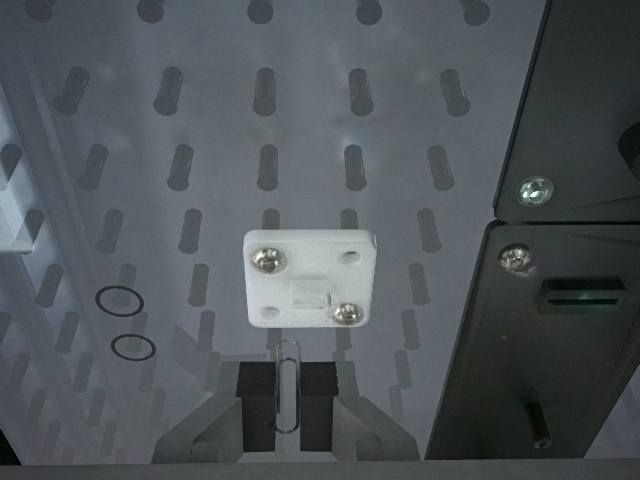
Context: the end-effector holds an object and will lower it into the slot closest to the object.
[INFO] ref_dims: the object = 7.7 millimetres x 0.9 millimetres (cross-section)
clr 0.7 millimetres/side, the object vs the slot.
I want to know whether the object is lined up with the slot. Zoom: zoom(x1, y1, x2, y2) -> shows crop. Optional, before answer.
zoom(200, 230, 400, 430)
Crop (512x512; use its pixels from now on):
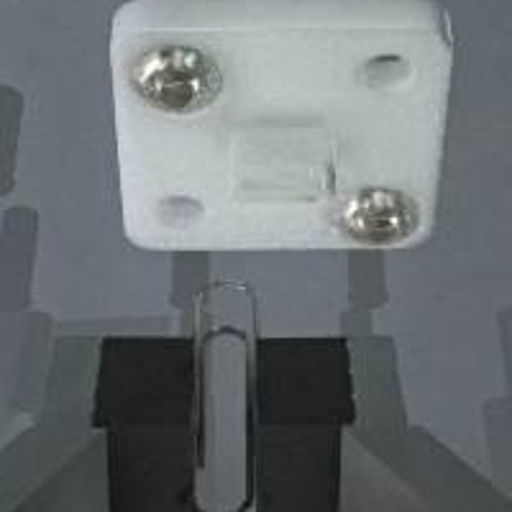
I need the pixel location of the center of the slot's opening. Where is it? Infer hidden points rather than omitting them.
(283, 185)
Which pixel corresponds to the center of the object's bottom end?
(226, 280)
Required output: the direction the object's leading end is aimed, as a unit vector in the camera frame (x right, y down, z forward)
[-0.04, -0.56, 0.82]
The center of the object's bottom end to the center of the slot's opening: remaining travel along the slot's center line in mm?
13 mm
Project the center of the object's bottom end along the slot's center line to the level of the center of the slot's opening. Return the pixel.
(227, 196)
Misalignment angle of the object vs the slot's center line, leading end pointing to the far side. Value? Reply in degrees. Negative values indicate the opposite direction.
+9
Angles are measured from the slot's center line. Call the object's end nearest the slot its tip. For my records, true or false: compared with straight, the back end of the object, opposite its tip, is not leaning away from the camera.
True
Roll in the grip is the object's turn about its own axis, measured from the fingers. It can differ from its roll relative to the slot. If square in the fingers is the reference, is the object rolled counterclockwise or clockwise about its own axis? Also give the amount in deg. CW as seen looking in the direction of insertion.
Counterclockwise, 1 deg
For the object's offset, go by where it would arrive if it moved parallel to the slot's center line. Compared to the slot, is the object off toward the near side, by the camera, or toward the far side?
Toward the far side, 2 mm.
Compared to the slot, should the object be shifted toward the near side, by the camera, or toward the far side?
Toward the near side, 2 mm.
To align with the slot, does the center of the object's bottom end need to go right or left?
Right
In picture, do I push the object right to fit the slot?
Yes
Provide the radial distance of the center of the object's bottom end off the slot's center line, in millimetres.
7 mm
